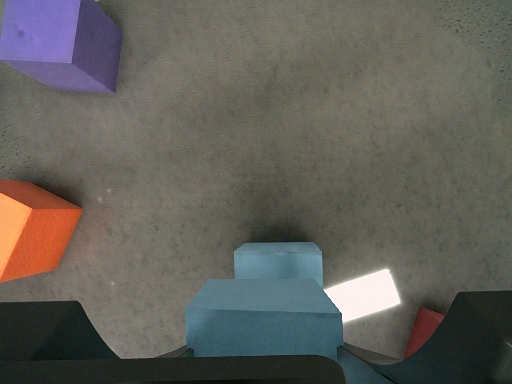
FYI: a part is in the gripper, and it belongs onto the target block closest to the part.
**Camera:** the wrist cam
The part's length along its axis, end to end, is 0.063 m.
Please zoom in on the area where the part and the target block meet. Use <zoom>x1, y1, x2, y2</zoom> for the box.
<zoom>160, 174, 370, 384</zoom>
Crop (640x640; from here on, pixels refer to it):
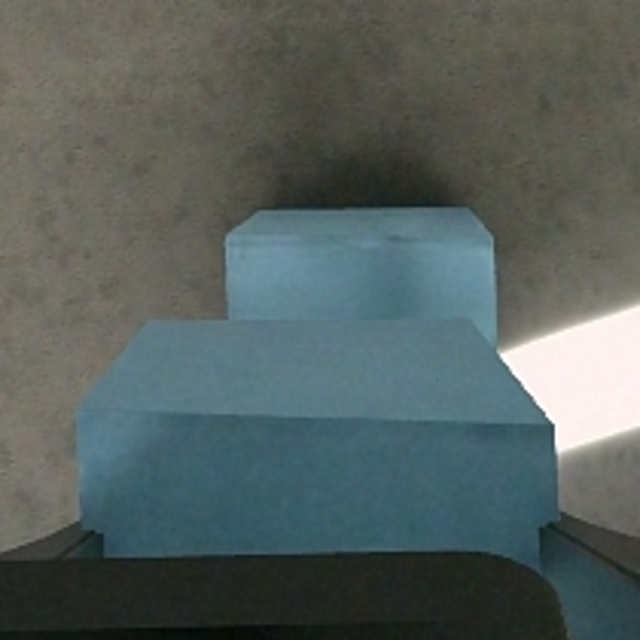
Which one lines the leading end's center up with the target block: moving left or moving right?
right
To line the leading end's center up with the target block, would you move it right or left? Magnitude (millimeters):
right, 7 mm
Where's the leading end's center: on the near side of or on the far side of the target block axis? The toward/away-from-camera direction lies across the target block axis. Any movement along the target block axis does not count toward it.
far side
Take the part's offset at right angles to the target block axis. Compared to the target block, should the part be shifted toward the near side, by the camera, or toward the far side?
Toward the near side, 10 mm.
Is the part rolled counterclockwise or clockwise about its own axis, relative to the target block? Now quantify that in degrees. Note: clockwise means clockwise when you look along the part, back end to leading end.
0°
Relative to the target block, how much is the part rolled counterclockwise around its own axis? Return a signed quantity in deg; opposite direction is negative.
0
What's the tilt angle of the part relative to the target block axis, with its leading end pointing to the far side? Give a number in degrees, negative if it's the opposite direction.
2
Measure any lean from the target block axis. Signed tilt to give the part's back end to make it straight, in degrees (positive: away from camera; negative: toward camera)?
+2°
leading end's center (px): (312, 480)
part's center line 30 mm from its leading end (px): (313, 549)
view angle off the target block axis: 15°
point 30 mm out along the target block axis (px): (358, 426)
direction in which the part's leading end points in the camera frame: [0.01, 0.09, 1.00]
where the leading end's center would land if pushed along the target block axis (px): (323, 423)
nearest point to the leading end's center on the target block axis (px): (357, 430)
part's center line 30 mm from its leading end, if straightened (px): (297, 554)
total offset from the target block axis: 13 mm
